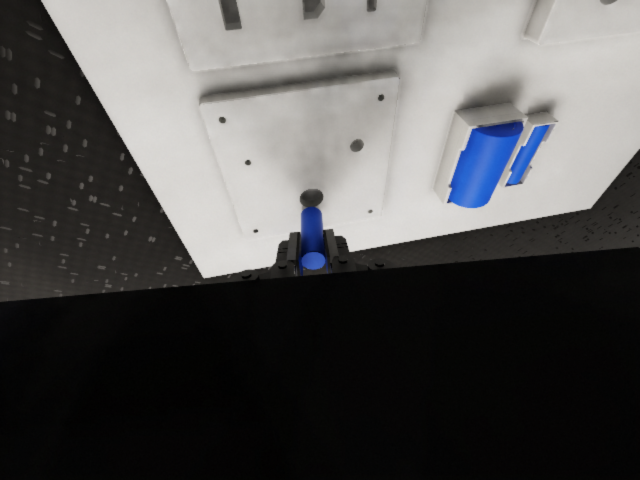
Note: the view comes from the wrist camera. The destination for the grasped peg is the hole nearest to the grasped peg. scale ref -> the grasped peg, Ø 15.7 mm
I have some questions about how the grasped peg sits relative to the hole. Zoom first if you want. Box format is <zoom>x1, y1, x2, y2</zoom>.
<zoom>260, 170, 380, 290</zoom>
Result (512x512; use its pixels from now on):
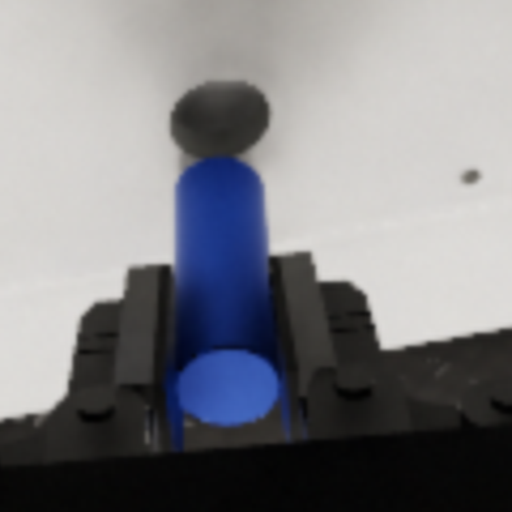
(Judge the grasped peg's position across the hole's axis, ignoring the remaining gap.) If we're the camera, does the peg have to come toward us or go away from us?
toward us
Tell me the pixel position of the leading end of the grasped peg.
(219, 193)
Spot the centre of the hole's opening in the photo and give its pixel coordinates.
(220, 121)
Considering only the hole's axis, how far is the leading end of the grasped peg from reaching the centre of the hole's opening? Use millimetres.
5.7 mm
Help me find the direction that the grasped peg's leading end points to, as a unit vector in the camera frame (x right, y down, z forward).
[-0.05, -0.63, 0.77]
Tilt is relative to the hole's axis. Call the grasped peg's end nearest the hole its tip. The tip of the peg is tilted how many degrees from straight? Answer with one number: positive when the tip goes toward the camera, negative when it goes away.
-10.6°
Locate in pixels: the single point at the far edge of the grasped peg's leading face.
(227, 229)
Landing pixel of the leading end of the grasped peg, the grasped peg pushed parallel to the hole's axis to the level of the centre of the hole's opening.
(214, 171)
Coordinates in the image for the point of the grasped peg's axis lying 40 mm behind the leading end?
(226, 346)
